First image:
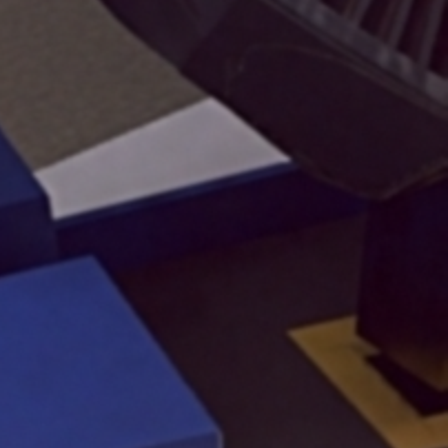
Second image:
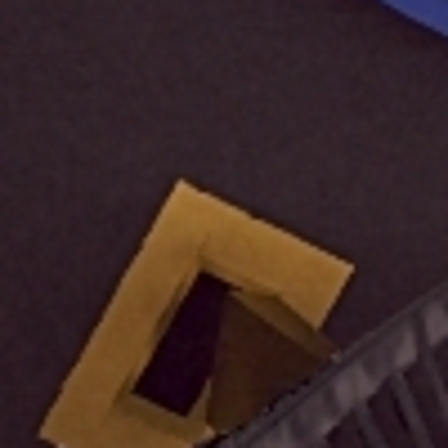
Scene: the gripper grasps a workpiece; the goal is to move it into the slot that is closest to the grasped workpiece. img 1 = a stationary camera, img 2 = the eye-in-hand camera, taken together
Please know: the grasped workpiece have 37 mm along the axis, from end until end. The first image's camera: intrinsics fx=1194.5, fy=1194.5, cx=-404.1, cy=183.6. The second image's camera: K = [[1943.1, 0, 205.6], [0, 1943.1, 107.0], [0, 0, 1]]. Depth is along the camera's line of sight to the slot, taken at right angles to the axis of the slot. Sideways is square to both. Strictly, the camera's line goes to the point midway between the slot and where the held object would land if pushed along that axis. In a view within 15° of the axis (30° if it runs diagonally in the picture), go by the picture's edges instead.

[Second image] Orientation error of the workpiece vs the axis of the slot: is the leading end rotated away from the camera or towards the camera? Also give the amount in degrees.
5 degrees away

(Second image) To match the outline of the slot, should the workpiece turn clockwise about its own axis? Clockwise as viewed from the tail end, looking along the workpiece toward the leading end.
Yes

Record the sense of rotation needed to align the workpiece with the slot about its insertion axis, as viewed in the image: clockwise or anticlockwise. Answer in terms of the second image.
clockwise

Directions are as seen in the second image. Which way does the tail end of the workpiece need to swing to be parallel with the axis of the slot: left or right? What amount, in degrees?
7 degrees left

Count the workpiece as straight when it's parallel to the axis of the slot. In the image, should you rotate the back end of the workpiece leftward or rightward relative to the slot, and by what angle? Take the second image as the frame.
Leftward, 7°
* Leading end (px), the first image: x=411, y=353
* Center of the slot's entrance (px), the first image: x=416, y=371
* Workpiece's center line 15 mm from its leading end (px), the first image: x=421, y=258
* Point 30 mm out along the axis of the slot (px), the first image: x=413, y=153
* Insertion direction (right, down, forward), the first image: [0.29, 0.86, 0.41]
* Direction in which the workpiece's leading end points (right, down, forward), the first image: [0.30, 0.78, 0.55]
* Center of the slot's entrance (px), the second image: x=196, y=351
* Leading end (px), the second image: x=239, y=358
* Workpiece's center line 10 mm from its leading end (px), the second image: x=273, y=389
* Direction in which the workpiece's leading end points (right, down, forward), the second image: [-0.25, -0.13, 0.96]
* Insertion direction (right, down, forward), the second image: [-0.17, -0.27, 0.95]
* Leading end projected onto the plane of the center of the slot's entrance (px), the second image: x=229, y=336
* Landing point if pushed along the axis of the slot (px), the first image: x=411, y=387
